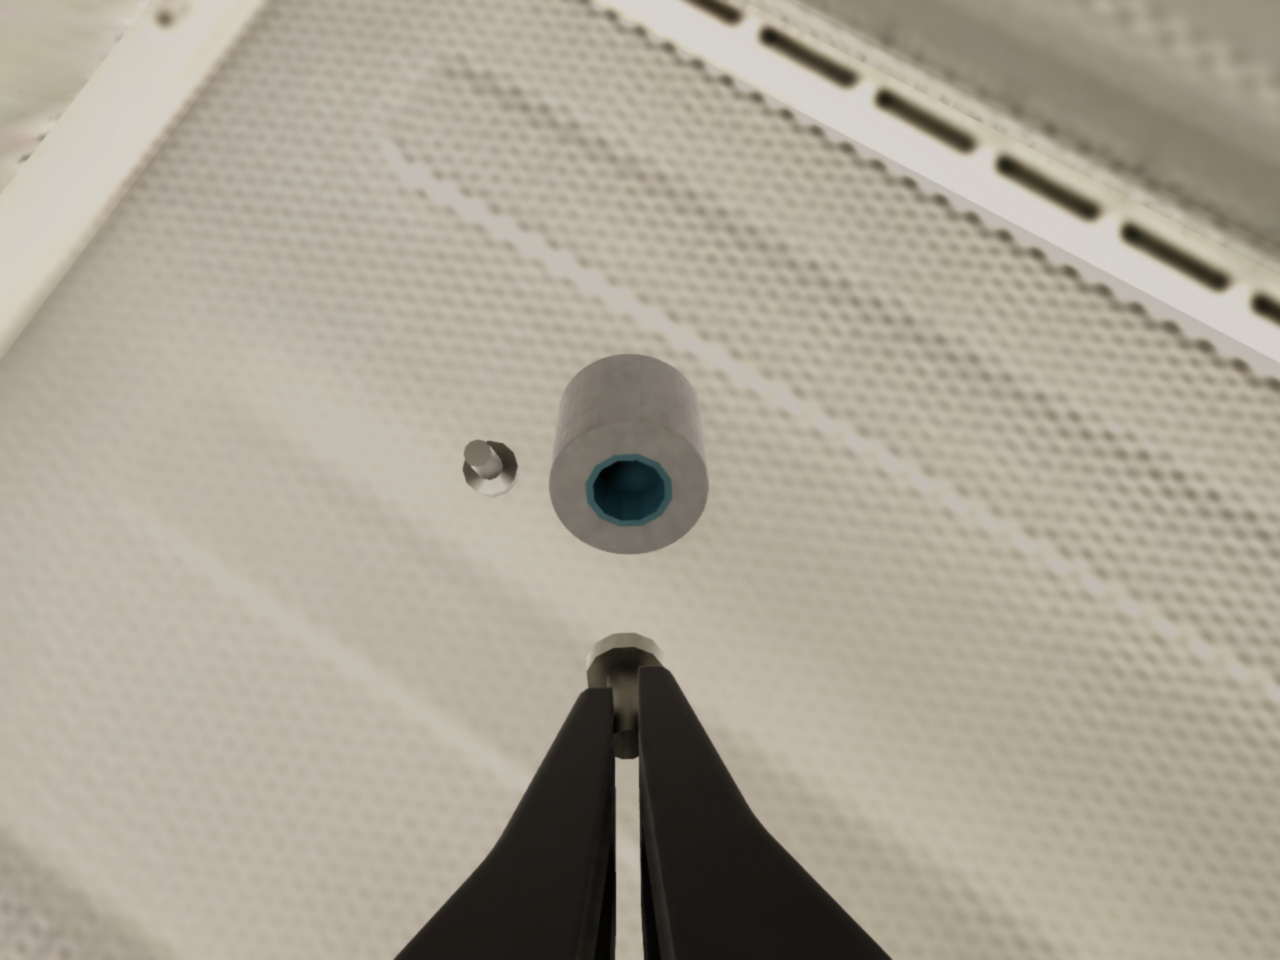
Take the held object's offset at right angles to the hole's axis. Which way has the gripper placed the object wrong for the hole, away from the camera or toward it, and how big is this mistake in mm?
Away from the camera, 2.4 mm.
